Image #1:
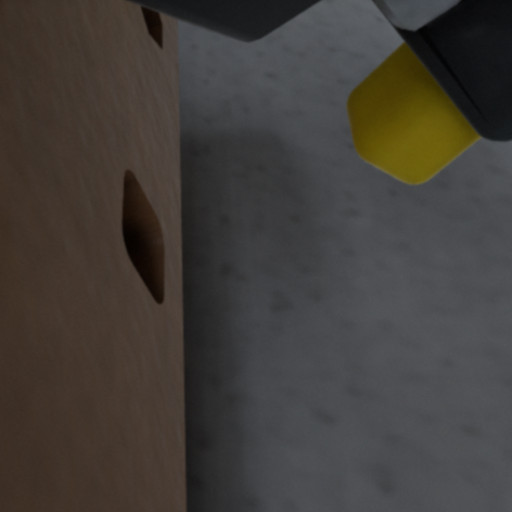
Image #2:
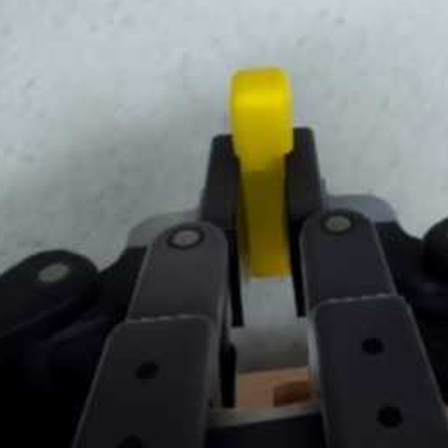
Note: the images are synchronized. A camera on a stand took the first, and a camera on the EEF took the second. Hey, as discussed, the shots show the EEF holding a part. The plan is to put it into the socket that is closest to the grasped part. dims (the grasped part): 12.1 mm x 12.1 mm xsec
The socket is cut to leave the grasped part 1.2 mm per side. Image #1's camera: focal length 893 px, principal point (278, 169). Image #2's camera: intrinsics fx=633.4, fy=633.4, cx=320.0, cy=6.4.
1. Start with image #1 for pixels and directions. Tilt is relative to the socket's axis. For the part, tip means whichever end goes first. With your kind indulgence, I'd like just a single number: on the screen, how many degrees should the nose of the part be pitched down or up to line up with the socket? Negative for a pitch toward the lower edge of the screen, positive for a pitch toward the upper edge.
+24°
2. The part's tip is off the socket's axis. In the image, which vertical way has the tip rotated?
Down
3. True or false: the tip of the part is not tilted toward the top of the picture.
True
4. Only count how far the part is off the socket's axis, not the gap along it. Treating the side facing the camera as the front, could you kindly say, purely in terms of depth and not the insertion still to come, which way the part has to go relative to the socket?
Toward the front
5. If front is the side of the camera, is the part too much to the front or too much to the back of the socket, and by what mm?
Too much to the back, 3 mm.
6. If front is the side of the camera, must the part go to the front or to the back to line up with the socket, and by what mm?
To the front, 3 mm.
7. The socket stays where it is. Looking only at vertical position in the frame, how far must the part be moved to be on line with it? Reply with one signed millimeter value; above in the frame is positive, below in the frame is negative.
-4 mm
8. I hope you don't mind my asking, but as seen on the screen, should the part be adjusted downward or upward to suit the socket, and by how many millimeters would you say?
Downward, 4 mm
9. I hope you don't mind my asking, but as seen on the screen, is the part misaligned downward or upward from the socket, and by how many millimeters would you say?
Upward, 4 mm
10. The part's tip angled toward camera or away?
away
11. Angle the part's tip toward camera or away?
toward
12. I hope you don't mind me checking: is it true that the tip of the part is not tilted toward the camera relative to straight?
Yes
